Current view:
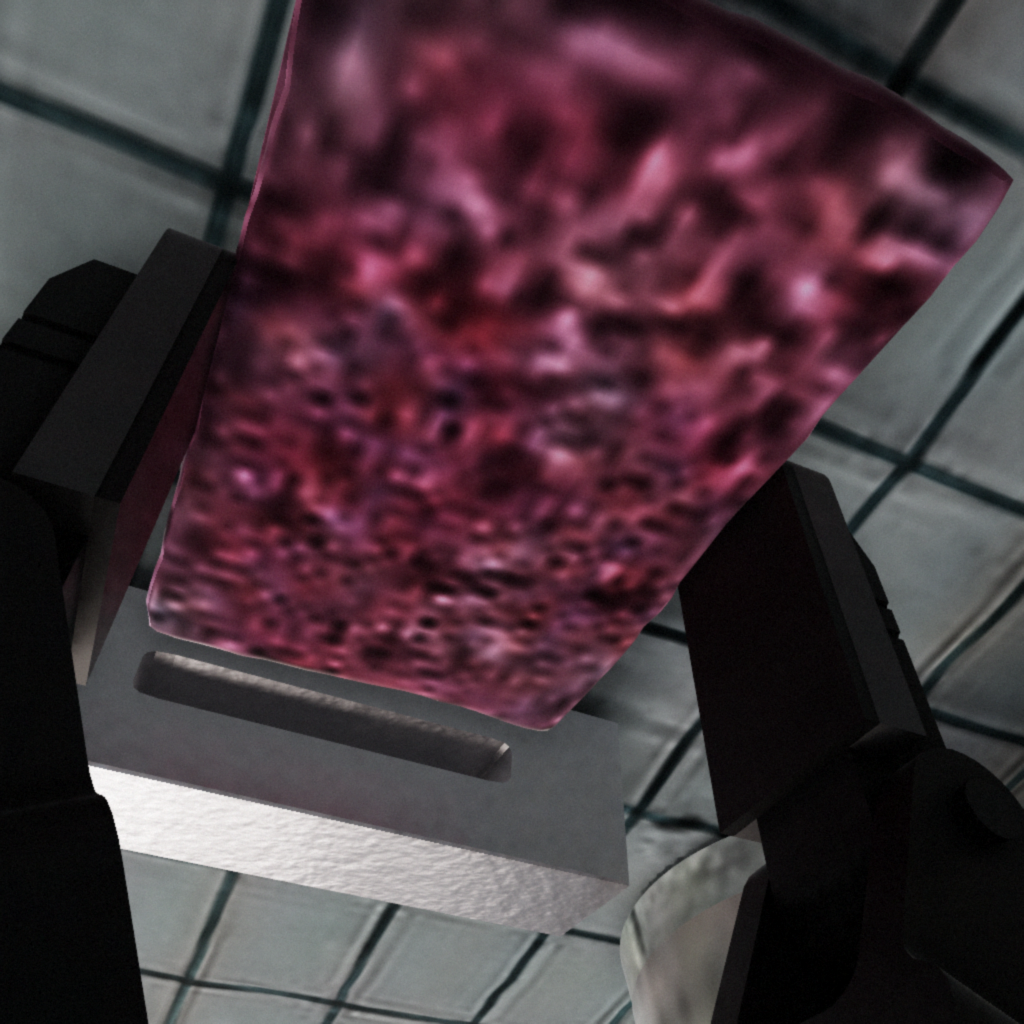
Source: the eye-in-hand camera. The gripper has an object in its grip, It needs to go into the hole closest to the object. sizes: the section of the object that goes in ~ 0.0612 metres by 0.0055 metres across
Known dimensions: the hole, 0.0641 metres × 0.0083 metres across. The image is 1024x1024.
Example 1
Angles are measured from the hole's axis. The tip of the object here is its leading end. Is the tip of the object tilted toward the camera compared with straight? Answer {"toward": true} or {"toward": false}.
{"toward": true}
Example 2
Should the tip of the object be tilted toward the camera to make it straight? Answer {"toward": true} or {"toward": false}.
{"toward": false}
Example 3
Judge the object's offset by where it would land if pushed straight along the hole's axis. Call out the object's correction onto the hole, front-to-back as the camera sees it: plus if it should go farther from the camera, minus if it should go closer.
+6.6 mm
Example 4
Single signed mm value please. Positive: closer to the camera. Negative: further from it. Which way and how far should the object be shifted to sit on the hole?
-6.6
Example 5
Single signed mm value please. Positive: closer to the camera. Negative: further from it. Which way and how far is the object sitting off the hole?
6.6
